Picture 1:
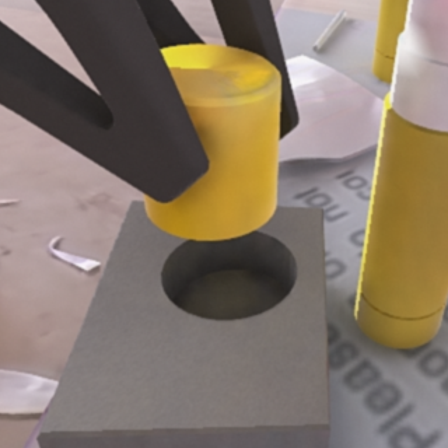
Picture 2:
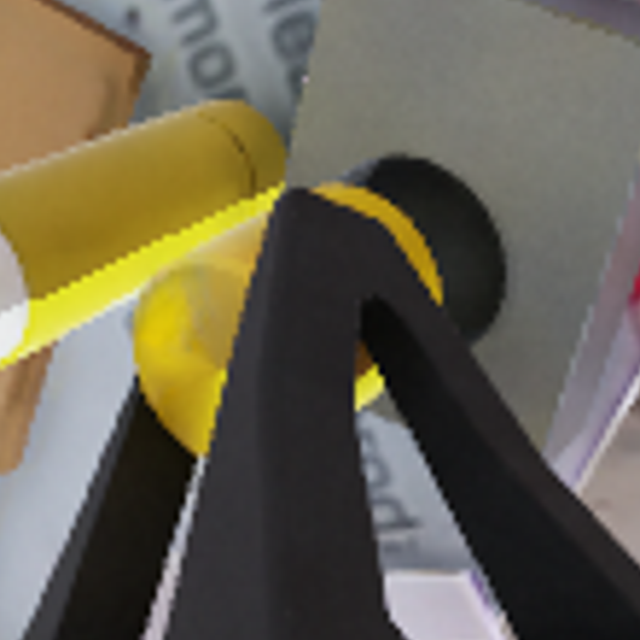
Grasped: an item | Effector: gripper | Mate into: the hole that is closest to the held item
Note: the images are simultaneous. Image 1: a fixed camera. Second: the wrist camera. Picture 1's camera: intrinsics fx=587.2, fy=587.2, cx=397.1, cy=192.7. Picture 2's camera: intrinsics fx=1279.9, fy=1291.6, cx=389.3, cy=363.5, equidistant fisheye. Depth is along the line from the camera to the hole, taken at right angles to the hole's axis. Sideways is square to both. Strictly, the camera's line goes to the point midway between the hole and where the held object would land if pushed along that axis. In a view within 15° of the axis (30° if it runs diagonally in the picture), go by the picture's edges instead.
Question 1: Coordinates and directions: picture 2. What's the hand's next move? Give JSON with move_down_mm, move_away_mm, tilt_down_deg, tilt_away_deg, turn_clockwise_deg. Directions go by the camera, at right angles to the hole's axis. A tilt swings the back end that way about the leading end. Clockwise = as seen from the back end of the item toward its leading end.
{"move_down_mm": 1.6, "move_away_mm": 6.2, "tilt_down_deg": -1, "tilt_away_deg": -1, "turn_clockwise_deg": 0}
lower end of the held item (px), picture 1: [213, 200]
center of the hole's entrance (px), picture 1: [231, 270]
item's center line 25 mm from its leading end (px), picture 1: [209, 89]
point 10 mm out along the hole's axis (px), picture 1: [230, 238]
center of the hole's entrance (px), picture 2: [405, 261]
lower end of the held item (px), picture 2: [348, 283]
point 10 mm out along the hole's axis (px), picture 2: [374, 281]
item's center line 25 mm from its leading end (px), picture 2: [239, 356]
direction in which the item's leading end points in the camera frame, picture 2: [0.45, -0.37, 0.81]
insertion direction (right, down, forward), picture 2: [0.44, -0.35, 0.83]
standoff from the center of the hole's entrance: 25 mm
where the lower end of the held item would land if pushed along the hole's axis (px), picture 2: [430, 231]
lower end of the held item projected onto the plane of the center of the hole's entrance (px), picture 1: [217, 287]

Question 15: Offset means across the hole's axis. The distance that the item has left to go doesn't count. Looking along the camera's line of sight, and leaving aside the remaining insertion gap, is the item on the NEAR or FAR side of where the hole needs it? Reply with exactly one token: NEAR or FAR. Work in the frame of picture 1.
NEAR

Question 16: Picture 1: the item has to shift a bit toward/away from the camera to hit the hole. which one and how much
away, 5 mm
